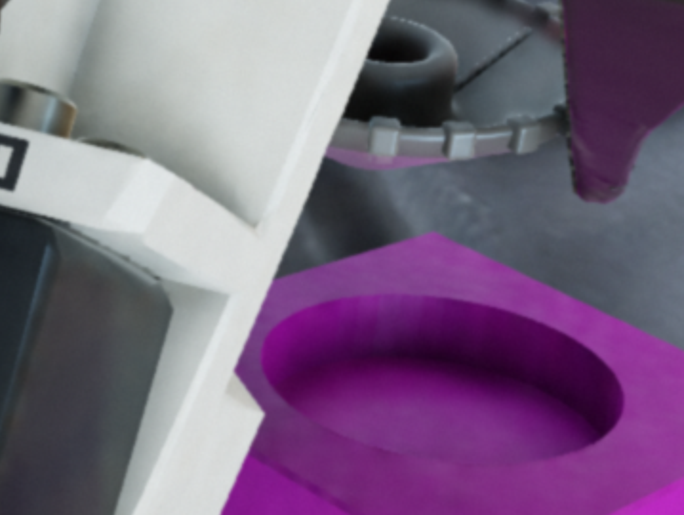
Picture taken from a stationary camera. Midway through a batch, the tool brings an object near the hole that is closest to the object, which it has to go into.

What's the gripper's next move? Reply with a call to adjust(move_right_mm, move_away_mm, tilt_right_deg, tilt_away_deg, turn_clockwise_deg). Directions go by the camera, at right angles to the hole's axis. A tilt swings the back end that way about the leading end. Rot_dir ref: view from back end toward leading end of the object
adjust(12.8, -5.5, 0, 4, 0)
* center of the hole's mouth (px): (443, 372)
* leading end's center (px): (367, 149)
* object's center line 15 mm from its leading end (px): (383, 31)
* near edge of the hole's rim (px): (435, 460)
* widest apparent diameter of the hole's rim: 367 px
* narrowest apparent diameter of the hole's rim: 161 px
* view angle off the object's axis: 66 deg
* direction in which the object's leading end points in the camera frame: [-0.16, 0.90, 0.40]
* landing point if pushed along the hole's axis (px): (341, 338)
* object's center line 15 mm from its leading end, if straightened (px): (383, 28)
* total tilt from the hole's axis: 4 deg
